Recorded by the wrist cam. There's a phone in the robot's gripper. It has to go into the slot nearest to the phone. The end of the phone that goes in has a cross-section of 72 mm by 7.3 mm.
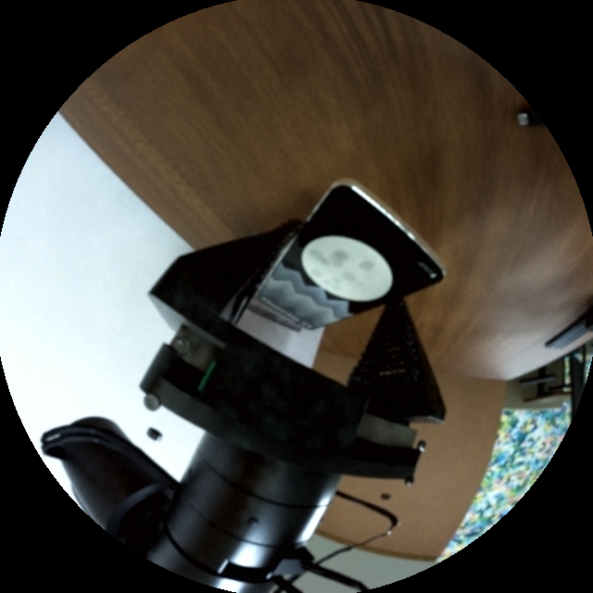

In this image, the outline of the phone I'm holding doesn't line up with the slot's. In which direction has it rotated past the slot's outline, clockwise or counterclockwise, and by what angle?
Clockwise, 6°.
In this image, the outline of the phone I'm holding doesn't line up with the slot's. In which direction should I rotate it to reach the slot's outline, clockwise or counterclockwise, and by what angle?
Counterclockwise, 6°.
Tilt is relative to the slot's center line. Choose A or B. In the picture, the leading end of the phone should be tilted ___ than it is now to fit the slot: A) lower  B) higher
B
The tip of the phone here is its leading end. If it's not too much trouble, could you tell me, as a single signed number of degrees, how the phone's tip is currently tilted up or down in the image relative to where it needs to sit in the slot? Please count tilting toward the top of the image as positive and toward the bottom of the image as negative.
-2°
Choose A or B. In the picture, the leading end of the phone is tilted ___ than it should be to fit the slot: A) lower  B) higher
A
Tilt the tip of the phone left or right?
Right
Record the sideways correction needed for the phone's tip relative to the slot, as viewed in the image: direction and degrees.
Right, 2°
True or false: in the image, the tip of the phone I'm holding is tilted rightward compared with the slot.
False
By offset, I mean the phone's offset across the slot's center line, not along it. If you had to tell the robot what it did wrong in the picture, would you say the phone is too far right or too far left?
I'd say it's too far right.
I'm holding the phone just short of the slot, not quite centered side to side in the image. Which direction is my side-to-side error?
Rightward.
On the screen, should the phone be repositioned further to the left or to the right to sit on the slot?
It should be repositioned further to the left.
